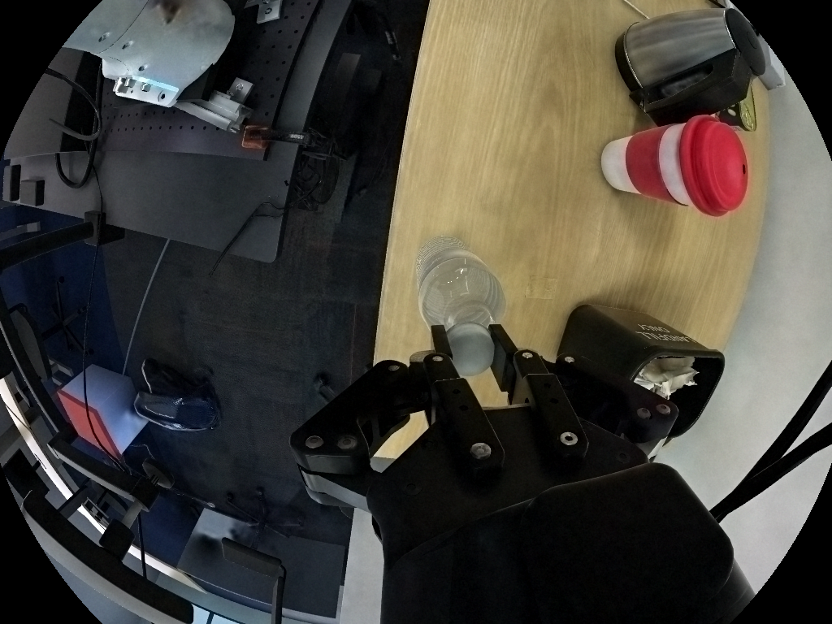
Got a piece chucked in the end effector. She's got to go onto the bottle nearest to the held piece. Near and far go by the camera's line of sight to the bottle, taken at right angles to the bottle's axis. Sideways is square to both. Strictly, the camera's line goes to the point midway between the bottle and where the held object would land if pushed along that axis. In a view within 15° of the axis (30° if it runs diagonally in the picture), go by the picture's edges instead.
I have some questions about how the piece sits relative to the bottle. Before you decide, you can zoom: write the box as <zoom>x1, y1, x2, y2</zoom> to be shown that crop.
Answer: <zoom>410, 280, 530, 400</zoom>
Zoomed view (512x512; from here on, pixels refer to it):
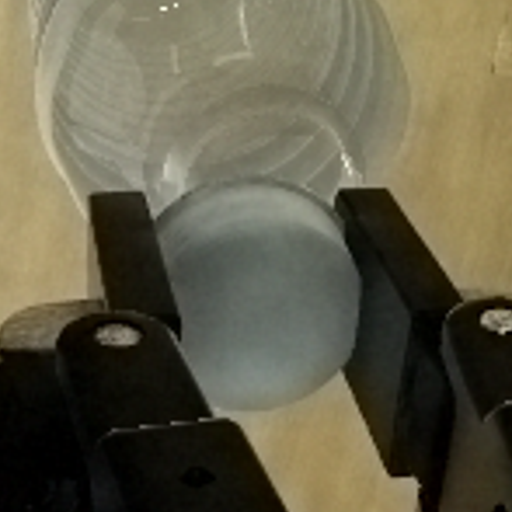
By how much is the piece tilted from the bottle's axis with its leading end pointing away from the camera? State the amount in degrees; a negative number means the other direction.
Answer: 0
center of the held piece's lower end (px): (243, 277)
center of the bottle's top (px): (269, 197)
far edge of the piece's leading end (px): (278, 364)
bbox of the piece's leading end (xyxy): [131, 173, 353, 373]
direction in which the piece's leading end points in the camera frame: [-0.02, -0.37, 0.93]
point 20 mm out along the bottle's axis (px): (298, 262)
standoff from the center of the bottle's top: 19.5 mm
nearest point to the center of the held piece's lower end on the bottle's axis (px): (297, 260)
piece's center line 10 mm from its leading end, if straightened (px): (256, 315)
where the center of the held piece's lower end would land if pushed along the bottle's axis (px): (220, 212)
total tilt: 0°
